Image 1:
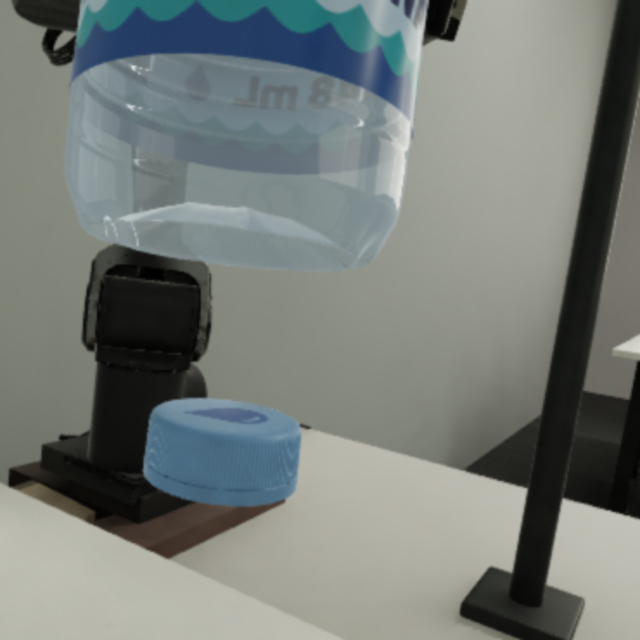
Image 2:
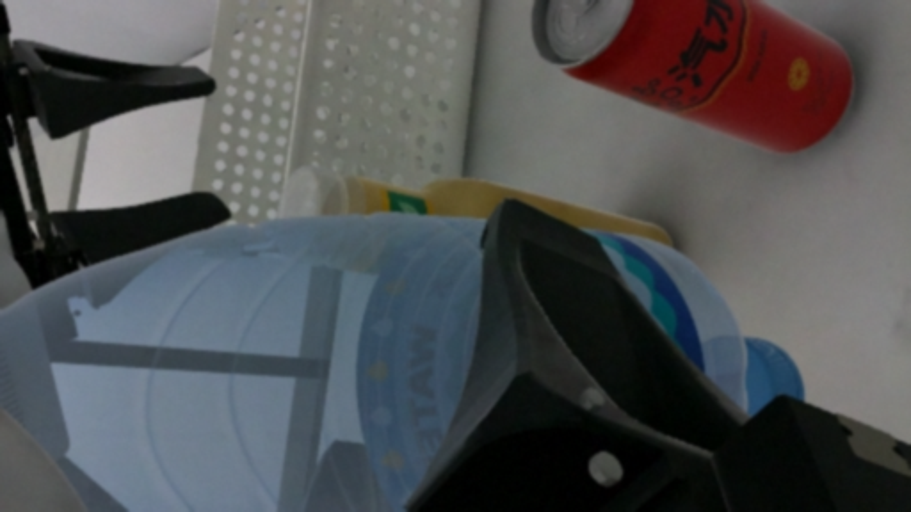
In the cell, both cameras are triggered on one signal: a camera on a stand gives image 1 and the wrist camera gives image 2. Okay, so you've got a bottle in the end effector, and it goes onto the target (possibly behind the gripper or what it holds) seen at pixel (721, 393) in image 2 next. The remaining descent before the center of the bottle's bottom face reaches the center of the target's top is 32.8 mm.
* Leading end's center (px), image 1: [226, 250]
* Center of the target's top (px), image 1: [227, 414]
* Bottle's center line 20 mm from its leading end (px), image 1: [238, 147]
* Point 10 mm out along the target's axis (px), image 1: [232, 366]
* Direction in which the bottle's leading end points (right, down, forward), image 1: [-0.12, 0.99, 0.01]
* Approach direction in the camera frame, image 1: [-0.12, 0.98, 0.14]
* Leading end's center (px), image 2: [645, 370]
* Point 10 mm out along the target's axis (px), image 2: [697, 390]
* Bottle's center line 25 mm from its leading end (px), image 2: [574, 375]
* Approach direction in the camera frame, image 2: [0.80, 0.15, 0.58]
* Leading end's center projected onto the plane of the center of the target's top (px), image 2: [729, 380]
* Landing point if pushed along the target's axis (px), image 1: [207, 414]
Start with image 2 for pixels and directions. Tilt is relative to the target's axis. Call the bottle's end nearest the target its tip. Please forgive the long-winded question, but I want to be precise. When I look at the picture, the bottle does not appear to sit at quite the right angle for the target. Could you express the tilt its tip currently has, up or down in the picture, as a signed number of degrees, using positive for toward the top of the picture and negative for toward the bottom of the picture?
+7°
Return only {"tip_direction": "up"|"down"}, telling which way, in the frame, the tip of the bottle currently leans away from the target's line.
{"tip_direction": "up"}
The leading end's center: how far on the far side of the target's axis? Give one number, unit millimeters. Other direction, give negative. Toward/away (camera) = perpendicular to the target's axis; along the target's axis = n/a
-2.3
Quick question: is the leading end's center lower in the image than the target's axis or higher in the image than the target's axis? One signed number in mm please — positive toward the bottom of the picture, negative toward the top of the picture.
-3.6
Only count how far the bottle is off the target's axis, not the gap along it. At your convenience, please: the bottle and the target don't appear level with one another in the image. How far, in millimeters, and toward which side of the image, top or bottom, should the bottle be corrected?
Toward the bottom, 3.6 mm
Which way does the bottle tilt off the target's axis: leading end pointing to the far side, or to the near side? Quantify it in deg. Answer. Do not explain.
4° to the far side
